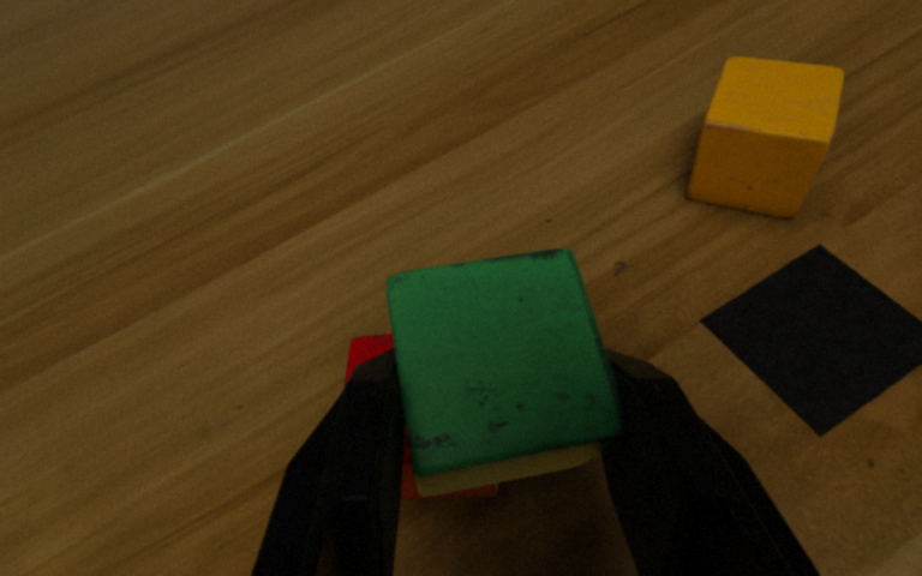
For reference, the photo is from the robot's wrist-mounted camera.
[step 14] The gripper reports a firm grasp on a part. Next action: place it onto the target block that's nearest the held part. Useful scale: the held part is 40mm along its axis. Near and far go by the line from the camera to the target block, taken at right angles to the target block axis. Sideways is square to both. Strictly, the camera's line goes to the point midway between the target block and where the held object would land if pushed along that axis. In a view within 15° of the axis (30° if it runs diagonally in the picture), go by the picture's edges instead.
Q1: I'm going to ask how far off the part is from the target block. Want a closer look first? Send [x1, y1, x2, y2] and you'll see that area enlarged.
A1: [230, 10, 740, 520]
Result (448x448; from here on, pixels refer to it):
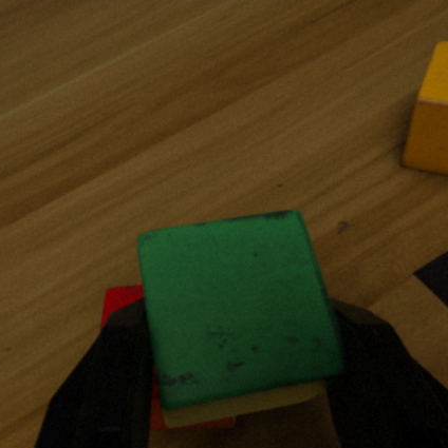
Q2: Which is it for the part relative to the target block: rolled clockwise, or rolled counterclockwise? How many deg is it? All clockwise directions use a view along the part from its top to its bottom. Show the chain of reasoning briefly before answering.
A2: Across its bottom, its midline runs from (155, 356) to (290, 332)
Matched to the target block, that would run from (154, 344) to (292, 344)
So it's rolled about 10° counterclockwise
=> counterclockwise, 10°
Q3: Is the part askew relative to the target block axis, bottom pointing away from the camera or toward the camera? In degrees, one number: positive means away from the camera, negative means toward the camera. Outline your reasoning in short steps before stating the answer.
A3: Bottom at (224, 344)
30 mm back along its center line: (234, 311)
If it were straight, that would be at (207, 296)
The difference has a component of 24.1 px toward the camera
At about 3.75 px/mm, that's 24.1 / 3.75 = 6.4 mm
Its top leans asin(6.4 / 30) = 12° that way, so its bottom points away from the camera
=> +12
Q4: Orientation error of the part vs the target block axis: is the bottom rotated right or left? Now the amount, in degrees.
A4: left, 7°
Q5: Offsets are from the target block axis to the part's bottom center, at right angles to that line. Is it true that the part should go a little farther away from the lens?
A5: Yes
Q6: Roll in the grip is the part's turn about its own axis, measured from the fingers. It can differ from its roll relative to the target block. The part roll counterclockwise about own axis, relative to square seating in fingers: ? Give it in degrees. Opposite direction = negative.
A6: +10
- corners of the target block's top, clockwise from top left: (103, 286), (218, 275), (221, 395), (88, 402)
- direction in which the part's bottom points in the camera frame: [-0.04, 0.44, 0.90]
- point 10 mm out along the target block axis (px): (149, 322)
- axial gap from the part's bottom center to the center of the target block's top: 7.7 mm
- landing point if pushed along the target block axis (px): (227, 353)
